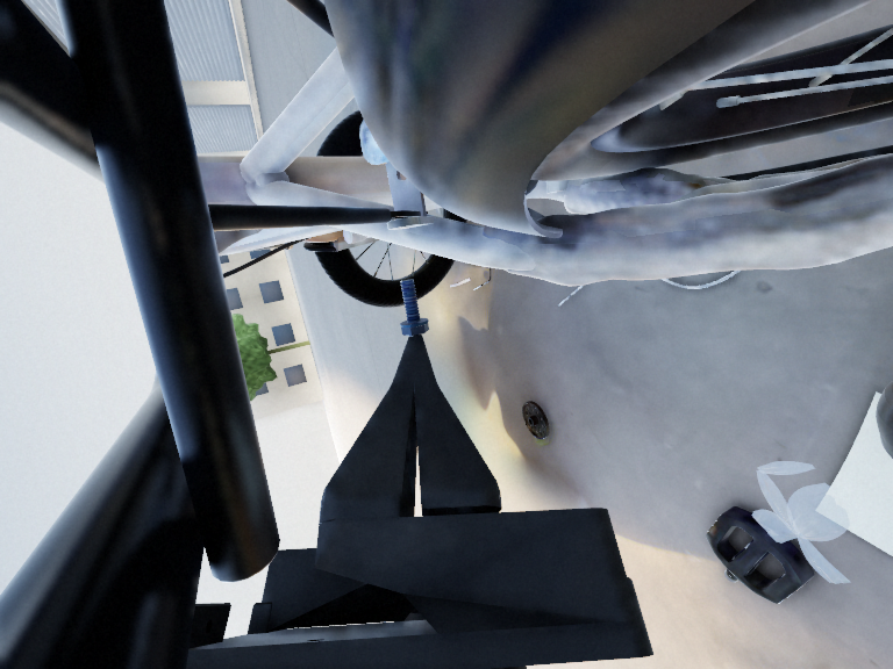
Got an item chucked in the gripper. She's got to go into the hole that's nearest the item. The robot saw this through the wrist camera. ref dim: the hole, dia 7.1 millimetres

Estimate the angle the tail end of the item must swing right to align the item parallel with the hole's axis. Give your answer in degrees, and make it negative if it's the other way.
0

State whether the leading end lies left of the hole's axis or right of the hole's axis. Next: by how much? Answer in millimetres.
2.3 mm left

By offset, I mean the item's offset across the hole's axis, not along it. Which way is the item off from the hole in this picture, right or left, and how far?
Left, 2.3 mm
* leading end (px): (406, 280)
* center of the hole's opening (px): (403, 227)
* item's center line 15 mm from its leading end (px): (413, 316)
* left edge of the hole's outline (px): (394, 228)
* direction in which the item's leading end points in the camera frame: [-0.15, -0.96, -0.24]

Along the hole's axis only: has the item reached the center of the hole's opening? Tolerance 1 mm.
no
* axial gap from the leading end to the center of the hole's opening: 20.3 mm
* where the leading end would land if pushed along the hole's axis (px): (397, 228)
